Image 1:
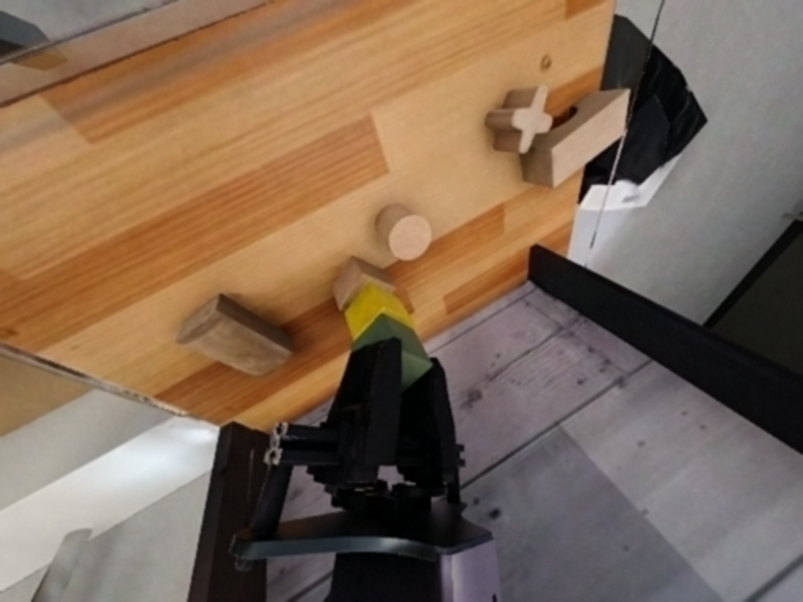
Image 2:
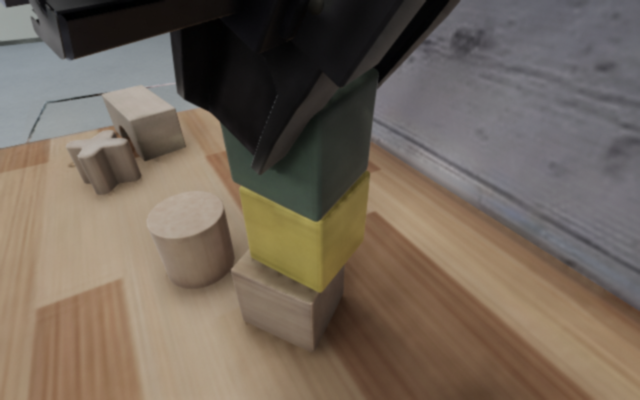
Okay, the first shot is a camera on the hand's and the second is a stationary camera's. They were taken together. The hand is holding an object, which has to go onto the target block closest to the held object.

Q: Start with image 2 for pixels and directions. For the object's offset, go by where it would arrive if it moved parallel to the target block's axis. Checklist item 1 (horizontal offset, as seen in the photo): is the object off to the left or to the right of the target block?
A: Left

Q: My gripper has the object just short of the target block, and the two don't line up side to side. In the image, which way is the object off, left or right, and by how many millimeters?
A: Left, 1.2 mm
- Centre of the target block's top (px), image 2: (306, 178)
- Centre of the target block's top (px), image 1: (386, 333)
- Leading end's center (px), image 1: (382, 337)
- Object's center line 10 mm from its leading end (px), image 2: (301, 143)
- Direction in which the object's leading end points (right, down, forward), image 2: [-0.02, 0.75, 0.67]
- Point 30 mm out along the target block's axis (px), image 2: (302, 71)
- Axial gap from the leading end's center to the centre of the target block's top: 3.7 mm

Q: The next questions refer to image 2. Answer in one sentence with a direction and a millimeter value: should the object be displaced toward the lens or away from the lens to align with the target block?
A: It should be displaced 3.6 mm away from the lens.
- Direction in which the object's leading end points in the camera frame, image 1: [-0.31, -0.58, 0.76]

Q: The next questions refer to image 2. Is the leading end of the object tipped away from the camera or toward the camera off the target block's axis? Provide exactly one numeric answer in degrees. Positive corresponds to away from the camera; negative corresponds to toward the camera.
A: 5
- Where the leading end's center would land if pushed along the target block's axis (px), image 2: (302, 185)
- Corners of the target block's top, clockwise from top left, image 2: (236, 186), (295, 146), (372, 170), (321, 222)
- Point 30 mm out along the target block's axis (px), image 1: (406, 372)
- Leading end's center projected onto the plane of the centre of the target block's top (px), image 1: (380, 333)
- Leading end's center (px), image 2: (301, 174)

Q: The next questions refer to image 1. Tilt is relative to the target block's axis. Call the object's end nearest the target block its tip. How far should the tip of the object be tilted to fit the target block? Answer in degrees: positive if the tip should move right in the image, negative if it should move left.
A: -5°

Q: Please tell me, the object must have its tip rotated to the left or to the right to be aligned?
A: To the left.

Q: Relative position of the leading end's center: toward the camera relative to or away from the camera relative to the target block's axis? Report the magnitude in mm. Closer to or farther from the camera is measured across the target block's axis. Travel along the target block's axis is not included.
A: Toward, 2.6 mm

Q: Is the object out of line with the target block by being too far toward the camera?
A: Yes
